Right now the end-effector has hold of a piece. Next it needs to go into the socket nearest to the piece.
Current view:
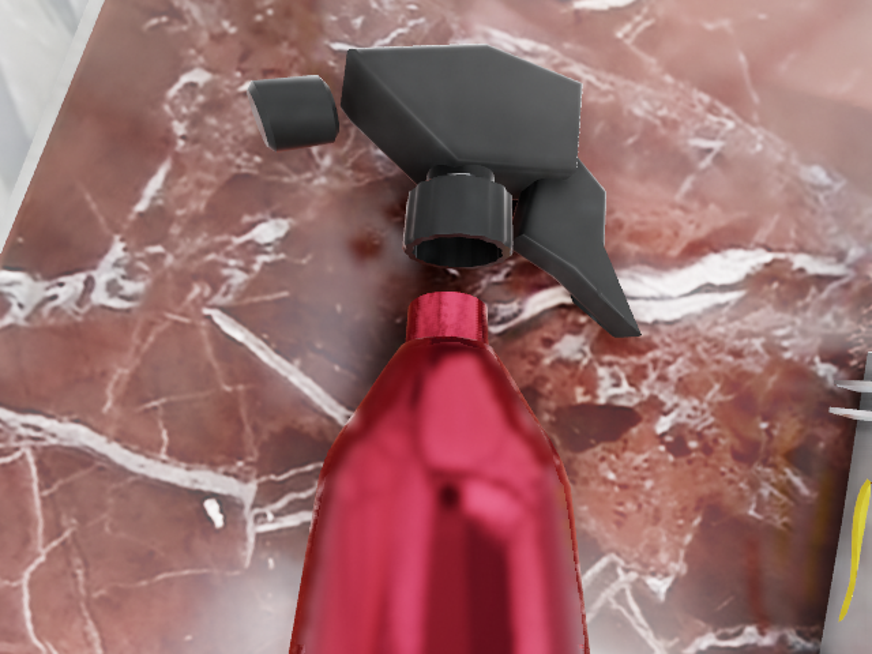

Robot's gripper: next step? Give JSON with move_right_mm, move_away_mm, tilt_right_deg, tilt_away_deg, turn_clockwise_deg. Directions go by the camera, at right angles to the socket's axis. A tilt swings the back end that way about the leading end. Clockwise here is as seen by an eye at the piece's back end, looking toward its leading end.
{"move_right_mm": 1.9, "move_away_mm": -5.5, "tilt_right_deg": -1, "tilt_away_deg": 18, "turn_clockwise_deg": 0}
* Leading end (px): (447, 311)
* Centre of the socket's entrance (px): (457, 254)
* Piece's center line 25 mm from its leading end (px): (445, 406)
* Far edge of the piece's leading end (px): (447, 327)
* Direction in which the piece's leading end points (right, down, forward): [0.04, -0.91, 0.41]
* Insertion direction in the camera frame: [0.04, -0.99, 0.11]
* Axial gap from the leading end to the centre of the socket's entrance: 14.0 mm
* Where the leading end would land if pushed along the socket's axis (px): (449, 260)
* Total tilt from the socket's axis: 18 degrees
